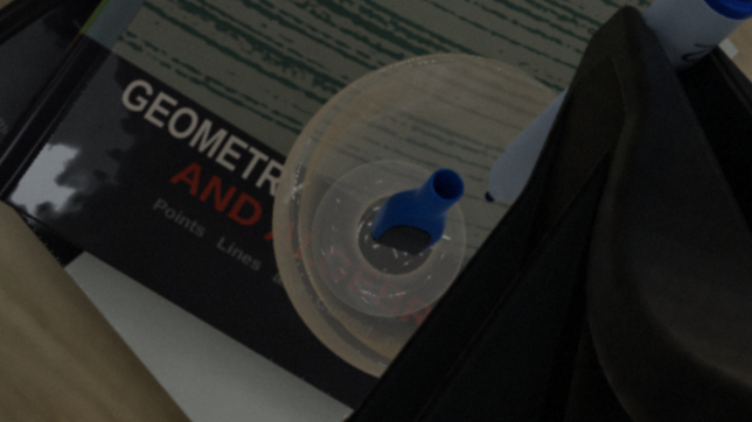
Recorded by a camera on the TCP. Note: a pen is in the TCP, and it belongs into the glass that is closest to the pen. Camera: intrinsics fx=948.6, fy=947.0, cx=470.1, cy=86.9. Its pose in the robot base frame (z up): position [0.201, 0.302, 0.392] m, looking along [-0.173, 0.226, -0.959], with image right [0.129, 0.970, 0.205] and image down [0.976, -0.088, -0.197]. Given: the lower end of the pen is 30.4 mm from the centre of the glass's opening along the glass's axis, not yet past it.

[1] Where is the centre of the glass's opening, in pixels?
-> [456, 212]
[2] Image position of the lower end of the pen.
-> [489, 197]
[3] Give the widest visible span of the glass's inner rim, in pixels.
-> 311 px
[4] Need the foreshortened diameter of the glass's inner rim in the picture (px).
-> 301 px
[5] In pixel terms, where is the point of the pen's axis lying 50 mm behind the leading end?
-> [589, 108]
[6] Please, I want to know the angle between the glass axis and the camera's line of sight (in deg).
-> 12°
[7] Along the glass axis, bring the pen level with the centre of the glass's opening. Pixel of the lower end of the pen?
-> [460, 208]
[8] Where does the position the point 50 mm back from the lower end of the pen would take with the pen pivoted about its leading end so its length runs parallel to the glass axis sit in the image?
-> [559, 170]
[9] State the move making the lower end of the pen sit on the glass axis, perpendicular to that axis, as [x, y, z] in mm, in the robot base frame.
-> [0.9, -1.1, 0.0]
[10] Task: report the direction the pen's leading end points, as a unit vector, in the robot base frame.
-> [0.20, -0.14, -0.97]
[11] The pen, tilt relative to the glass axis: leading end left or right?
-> left
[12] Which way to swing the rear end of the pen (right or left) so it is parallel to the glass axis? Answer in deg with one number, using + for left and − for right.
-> 7
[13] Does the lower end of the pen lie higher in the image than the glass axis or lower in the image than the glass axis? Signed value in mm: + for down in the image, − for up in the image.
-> -1.1
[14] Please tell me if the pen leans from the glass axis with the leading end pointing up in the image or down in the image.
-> down
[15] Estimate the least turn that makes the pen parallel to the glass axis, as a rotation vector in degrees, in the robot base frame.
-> [8, 11, 0]
